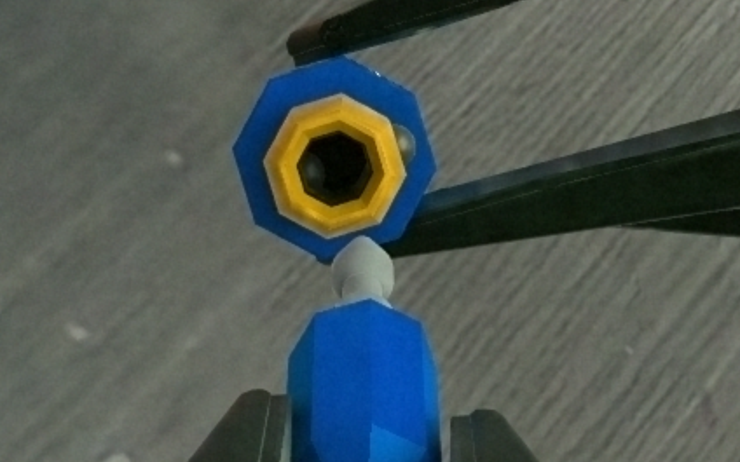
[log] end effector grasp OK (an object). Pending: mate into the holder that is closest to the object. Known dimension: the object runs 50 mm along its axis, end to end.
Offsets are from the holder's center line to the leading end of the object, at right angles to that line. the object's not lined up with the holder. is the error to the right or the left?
to the right
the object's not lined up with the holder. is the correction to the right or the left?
to the left
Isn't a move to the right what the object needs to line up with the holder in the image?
No
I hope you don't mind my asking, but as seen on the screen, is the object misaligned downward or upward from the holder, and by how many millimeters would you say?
Downward, 4 mm
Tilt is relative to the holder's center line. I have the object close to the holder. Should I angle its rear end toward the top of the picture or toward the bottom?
Top
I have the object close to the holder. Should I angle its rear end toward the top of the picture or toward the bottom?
Top
